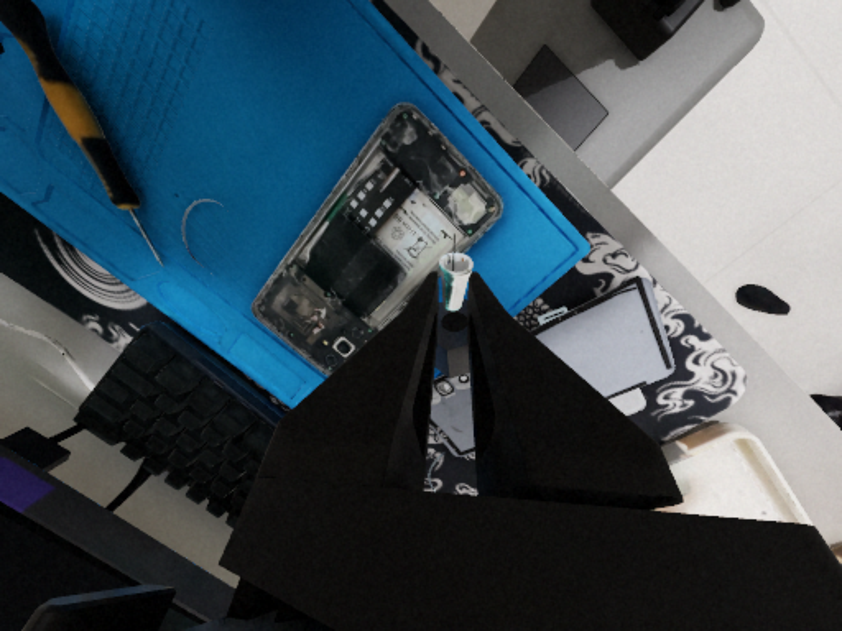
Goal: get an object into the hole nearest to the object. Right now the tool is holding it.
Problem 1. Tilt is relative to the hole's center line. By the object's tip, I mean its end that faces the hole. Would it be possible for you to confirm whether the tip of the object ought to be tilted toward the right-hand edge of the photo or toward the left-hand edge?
It ought to be tilted toward the right-hand edge.
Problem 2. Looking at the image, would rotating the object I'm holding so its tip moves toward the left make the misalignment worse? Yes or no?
Yes
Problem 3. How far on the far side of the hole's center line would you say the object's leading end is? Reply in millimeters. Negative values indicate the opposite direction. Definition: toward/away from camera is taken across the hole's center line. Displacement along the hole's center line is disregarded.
-6.0
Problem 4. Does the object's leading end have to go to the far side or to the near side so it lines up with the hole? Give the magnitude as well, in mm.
Far side, 6.0 mm
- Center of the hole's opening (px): (454, 321)
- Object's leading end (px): (452, 305)
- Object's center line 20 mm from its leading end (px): (455, 266)
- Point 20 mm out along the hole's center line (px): (452, 290)
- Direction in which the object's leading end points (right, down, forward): [0.03, 0.64, 0.76]
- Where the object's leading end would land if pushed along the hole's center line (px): (453, 331)
